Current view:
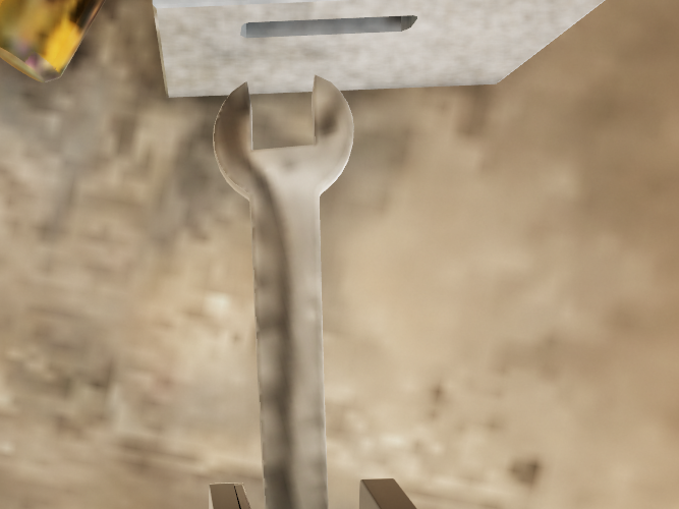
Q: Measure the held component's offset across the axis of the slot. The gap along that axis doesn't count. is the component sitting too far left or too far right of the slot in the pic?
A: too far left
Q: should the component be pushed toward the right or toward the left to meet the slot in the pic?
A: toward the right
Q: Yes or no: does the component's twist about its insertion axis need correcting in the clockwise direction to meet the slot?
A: Yes
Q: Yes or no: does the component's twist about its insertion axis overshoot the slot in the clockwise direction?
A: No
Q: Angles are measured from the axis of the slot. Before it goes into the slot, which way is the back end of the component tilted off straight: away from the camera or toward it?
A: The back end is tilted 10° toward the camera.
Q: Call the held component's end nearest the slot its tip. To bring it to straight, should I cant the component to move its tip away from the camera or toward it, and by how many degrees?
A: Tip toward the camera, 10°
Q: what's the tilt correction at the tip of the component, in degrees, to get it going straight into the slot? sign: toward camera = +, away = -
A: +10°
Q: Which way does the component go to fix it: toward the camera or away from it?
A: Toward the camera, 18.0 mm.
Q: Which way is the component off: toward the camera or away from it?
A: Away from the camera, 18.0 mm.
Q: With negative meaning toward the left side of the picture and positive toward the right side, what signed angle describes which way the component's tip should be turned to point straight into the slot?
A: +2°
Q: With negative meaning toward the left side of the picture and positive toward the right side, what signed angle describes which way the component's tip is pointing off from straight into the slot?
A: -2°
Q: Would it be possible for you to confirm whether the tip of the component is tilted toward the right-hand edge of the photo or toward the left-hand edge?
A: It is tilted toward the left-hand edge.
